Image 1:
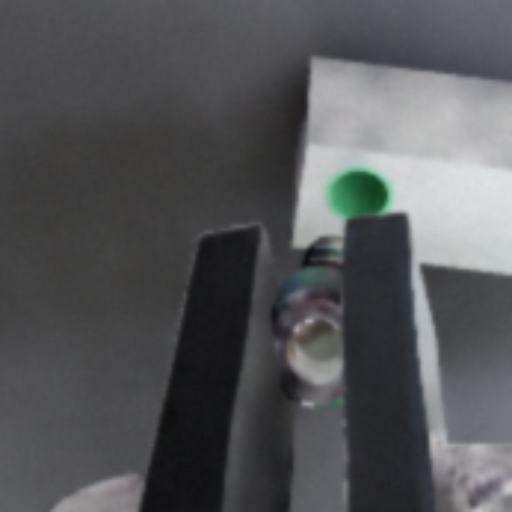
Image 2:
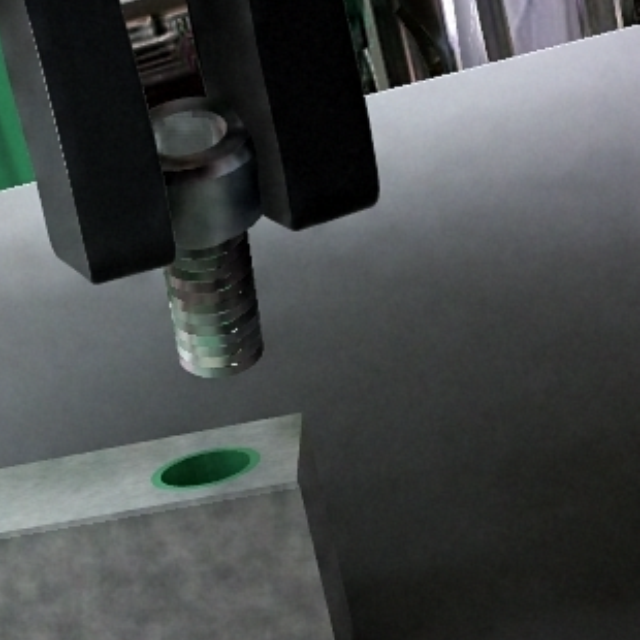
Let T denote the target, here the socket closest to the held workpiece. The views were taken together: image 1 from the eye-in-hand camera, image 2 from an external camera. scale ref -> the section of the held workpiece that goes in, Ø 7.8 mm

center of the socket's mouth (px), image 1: (359, 194)
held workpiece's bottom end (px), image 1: (331, 264)
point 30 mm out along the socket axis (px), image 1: (364, 377)
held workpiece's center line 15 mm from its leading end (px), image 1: (323, 313)
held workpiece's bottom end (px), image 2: (221, 350)
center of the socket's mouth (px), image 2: (205, 468)
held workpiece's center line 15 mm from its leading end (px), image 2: (200, 220)
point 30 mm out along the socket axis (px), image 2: (130, 159)
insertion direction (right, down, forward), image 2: [0.28, 0.92, 0.27]
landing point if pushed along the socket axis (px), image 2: (243, 447)
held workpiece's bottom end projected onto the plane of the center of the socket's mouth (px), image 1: (332, 213)
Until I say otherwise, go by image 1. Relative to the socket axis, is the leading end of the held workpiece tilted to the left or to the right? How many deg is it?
right, 3°
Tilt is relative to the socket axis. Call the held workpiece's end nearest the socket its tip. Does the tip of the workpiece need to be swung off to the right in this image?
No.
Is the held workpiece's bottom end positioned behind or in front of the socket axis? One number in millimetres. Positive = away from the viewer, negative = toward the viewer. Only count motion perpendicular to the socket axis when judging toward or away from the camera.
3.4
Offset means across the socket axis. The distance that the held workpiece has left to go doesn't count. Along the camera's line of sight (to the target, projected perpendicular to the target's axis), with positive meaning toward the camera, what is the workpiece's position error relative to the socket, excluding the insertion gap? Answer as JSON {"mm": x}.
{"mm": -3.4}
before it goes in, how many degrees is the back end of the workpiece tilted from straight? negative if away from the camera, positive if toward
+23°
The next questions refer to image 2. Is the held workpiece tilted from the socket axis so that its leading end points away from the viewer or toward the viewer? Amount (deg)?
away, 23°
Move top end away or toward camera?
away
